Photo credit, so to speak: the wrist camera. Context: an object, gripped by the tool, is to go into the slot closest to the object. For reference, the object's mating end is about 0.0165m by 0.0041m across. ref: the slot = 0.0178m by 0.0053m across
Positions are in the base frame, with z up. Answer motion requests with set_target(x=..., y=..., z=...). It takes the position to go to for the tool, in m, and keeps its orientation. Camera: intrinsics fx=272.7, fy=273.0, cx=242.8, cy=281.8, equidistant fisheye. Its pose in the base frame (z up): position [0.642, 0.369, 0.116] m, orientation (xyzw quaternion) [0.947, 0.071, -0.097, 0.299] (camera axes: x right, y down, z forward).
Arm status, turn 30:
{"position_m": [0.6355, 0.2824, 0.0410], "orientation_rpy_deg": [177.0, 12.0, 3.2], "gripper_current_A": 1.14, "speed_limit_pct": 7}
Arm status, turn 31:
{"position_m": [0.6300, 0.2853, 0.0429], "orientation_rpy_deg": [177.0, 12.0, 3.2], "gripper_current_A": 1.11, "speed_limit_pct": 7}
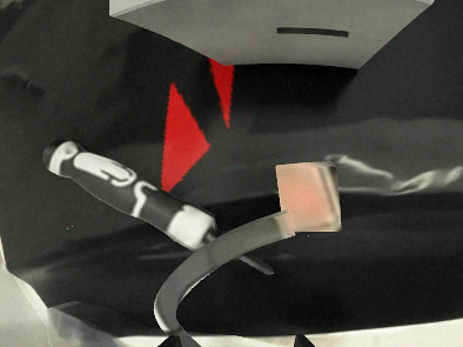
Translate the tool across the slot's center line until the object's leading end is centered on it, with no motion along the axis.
set_target(x=0.6301, y=0.2853, z=0.0387)
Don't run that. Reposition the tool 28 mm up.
set_target(x=0.6300, y=0.2853, z=0.0709)
